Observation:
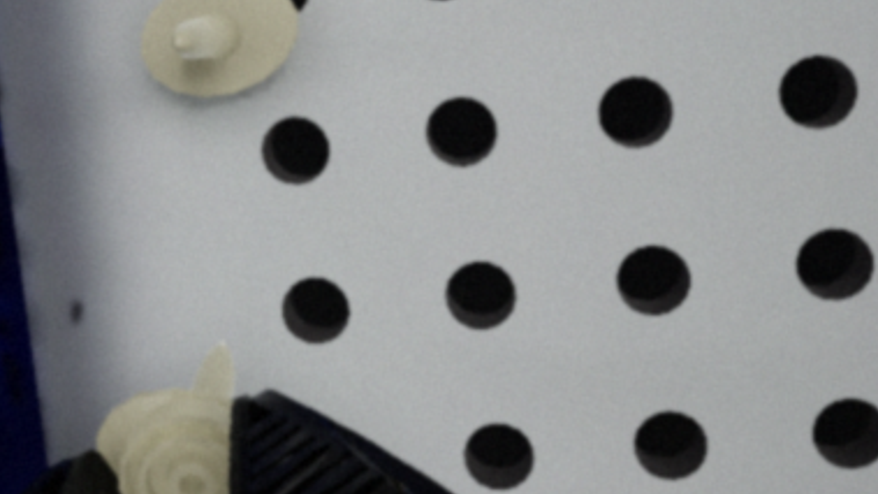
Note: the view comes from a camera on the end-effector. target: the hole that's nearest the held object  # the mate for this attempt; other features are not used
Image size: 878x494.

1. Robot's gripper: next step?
Tilt the held object's back end 4° left and 12° up in the image, pivoting on its leading end. Shift the held object 9 mm right. Then guide it straight in.
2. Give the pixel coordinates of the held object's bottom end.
[223, 339]
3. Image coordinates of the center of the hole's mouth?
[315, 310]
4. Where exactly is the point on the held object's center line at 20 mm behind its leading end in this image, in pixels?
[208, 408]
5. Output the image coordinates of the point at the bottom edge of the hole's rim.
[315, 344]
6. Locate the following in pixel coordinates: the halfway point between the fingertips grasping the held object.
[181, 445]
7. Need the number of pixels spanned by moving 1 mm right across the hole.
6.6
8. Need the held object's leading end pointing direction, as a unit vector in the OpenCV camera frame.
[0.14, -0.32, 0.94]
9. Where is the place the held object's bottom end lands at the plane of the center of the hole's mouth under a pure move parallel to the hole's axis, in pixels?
[253, 299]
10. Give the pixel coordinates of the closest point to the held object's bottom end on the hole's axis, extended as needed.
[293, 352]
